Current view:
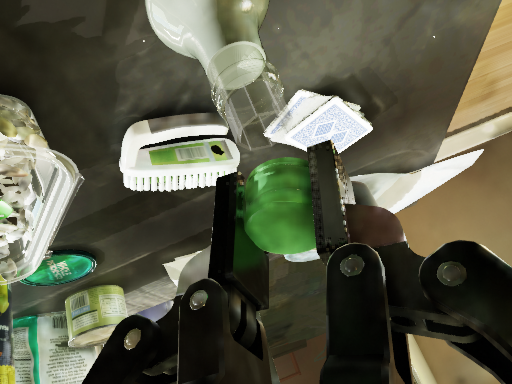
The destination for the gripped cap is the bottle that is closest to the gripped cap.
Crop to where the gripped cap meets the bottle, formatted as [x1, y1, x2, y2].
[170, 60, 380, 270]
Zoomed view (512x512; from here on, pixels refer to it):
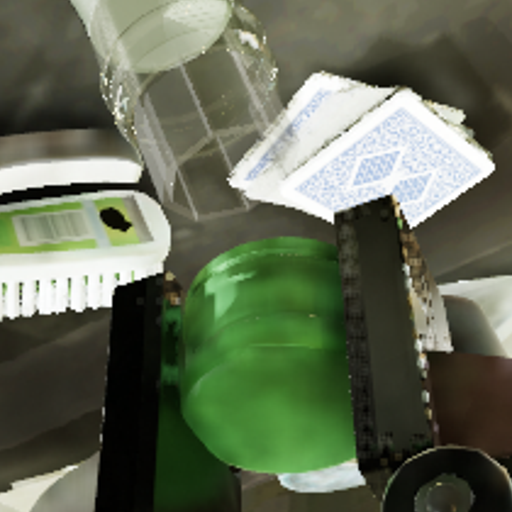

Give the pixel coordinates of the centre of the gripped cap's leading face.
(283, 307)

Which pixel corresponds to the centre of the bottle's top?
(230, 173)

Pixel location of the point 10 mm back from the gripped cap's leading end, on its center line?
(286, 368)

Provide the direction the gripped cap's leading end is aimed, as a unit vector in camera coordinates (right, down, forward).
[0.01, -0.75, 0.67]

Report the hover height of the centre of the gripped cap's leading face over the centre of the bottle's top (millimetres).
20.5

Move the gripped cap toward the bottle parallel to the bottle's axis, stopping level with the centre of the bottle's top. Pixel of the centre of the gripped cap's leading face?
(230, 184)

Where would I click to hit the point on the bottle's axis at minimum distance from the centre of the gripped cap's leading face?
(284, 298)

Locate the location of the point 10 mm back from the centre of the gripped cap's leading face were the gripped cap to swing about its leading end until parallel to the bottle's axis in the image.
(312, 374)

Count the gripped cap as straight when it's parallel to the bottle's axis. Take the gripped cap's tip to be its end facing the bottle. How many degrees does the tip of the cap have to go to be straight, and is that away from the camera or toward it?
17°, toward the camera

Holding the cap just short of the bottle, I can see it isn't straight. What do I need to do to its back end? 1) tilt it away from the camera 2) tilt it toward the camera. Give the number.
1

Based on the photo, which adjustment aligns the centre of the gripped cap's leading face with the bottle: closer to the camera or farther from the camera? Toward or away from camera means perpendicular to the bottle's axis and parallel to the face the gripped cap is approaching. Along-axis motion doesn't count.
Closer

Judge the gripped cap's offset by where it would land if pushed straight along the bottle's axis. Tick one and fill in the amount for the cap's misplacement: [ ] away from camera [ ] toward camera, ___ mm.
Away from camera, 2.2 mm

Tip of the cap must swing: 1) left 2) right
1

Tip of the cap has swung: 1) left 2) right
2
